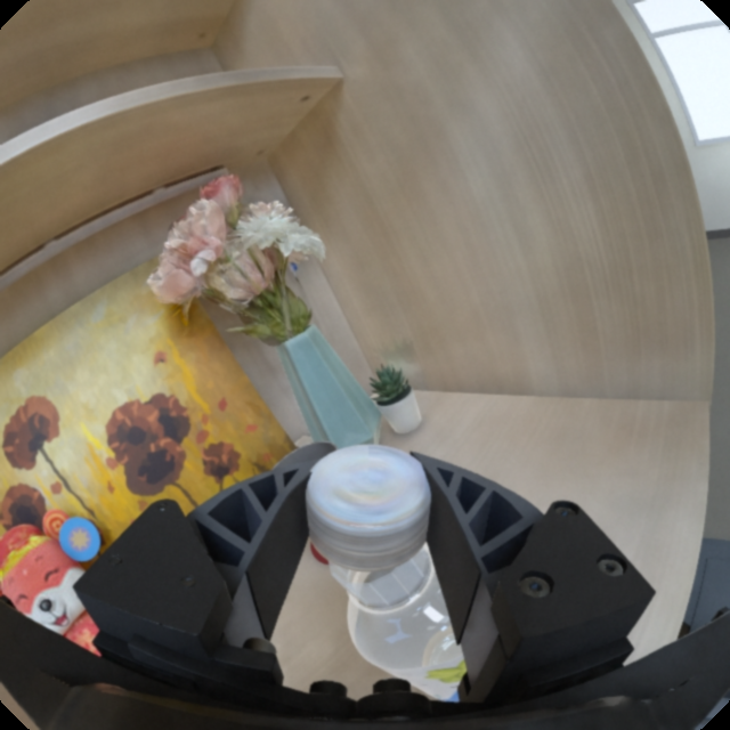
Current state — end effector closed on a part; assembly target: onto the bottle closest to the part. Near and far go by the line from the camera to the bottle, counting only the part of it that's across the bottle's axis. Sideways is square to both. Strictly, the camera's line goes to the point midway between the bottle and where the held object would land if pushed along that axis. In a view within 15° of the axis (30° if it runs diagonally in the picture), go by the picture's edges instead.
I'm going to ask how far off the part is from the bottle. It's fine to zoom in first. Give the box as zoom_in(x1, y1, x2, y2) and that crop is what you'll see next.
zoom_in(210, 400, 450, 640)
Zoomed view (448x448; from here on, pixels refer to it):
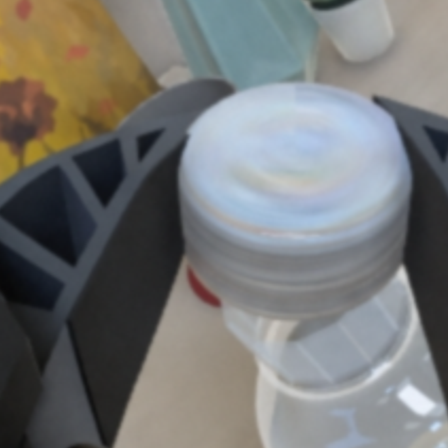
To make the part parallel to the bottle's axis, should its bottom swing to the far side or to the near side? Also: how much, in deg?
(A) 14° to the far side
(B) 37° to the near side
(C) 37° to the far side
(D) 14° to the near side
D
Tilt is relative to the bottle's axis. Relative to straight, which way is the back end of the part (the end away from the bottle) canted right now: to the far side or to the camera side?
Camera side
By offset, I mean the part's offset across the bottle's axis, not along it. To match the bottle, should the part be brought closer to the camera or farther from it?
Farther
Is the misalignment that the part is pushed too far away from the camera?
No
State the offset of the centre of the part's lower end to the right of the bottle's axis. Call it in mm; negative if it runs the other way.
+4.9
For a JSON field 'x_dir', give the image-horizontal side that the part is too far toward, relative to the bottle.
right
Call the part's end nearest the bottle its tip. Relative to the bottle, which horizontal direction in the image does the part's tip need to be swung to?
Right
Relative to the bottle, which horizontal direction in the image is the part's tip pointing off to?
Left
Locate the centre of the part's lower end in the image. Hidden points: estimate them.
[295, 230]
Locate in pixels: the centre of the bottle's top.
[297, 275]
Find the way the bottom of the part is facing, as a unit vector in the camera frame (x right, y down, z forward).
[0.00, 0.92, 0.39]
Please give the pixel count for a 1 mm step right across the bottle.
5.0
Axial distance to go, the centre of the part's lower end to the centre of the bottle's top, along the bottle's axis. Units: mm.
14.5 mm
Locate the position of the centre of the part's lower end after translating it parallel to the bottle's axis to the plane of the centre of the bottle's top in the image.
[326, 273]
